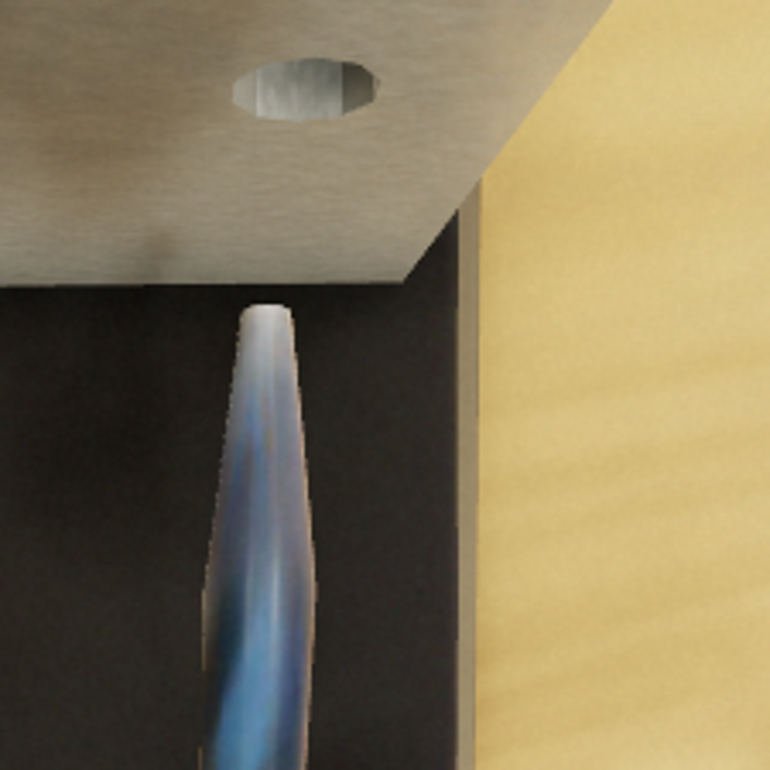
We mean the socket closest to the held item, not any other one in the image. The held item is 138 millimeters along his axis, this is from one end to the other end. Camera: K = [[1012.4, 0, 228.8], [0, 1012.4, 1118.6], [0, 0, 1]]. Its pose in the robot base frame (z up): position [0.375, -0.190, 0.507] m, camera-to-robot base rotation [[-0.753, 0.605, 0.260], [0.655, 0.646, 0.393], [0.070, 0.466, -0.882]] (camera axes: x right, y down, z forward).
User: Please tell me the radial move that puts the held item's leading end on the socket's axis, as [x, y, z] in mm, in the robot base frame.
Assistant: [-2.2, 1.8, 0.4]
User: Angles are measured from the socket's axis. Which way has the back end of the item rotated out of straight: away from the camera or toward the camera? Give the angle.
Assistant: Toward the camera, 6°
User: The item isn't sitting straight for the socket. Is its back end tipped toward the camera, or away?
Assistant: Toward
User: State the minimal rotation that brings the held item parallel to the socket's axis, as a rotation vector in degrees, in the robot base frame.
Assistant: [-4, 4, 1]
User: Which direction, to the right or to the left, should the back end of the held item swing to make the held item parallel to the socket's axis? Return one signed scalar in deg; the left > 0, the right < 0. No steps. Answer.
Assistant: -1
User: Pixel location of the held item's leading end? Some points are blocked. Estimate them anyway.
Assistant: [265, 313]
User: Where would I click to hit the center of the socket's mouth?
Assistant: [305, 91]
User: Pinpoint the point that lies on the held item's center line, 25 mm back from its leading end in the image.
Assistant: [261, 659]
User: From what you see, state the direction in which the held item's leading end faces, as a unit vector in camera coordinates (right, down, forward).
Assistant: [0.00, -0.92, -0.38]
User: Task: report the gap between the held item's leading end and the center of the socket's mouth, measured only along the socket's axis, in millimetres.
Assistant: 13 mm
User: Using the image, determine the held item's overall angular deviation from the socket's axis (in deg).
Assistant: 6 degrees
